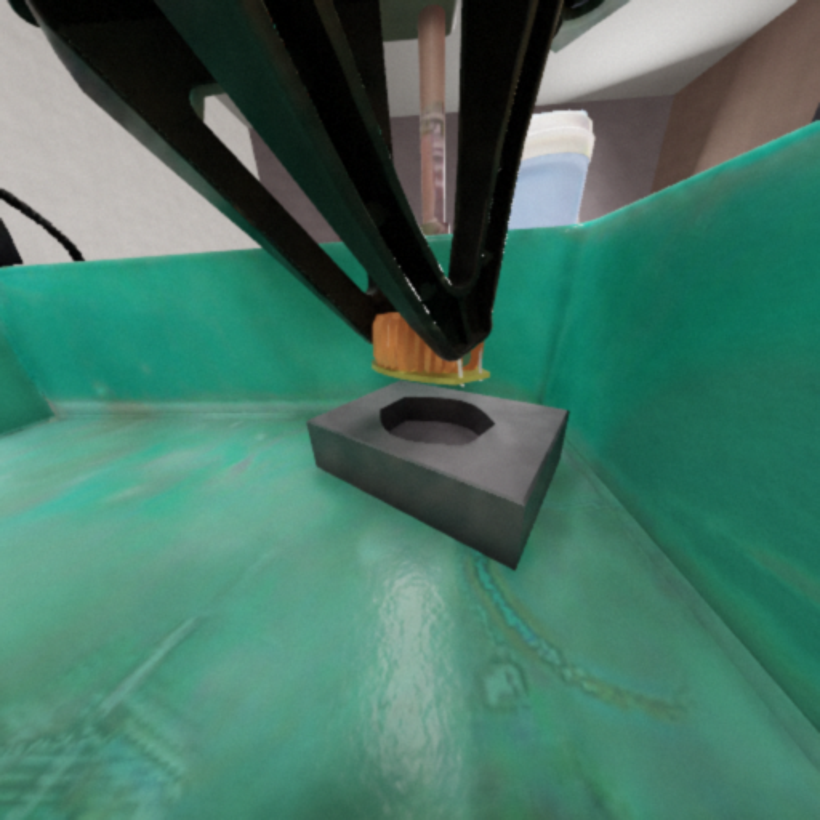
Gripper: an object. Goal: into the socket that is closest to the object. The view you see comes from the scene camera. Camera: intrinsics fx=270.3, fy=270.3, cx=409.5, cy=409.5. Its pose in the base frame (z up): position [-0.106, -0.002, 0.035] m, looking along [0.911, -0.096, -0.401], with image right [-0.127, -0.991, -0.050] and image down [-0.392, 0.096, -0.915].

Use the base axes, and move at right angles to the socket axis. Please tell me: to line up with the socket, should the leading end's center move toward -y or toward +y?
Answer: -y

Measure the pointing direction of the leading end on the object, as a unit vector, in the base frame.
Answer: [-0.07, 0.10, -0.99]

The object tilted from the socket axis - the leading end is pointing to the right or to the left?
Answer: Left

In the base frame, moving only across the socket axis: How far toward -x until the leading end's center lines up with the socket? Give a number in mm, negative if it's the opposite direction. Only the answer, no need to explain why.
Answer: 2.7

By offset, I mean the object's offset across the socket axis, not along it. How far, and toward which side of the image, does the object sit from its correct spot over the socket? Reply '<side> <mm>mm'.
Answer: left 2.1mm

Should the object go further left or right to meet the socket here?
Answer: right

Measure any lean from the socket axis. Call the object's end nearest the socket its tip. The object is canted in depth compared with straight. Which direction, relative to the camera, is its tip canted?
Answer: Toward the camera

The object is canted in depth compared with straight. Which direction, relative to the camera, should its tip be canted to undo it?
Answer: Away from the camera

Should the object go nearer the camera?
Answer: Yes

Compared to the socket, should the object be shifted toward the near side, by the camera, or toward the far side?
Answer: Toward the near side, 2.4 mm.

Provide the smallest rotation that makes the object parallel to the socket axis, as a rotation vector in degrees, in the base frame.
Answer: [-6, -4, 0]

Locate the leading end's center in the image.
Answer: (424, 372)

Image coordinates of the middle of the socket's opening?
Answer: (432, 416)

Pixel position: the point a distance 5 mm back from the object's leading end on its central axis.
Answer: (425, 354)

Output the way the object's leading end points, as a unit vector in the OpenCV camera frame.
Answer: [-0.04, 0.94, 0.33]

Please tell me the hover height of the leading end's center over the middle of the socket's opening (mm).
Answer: 13.2

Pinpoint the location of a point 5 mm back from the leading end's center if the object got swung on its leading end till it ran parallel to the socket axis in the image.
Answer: (424, 355)

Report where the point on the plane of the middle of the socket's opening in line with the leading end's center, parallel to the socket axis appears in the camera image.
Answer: (426, 413)

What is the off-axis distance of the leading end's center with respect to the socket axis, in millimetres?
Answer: 3.2
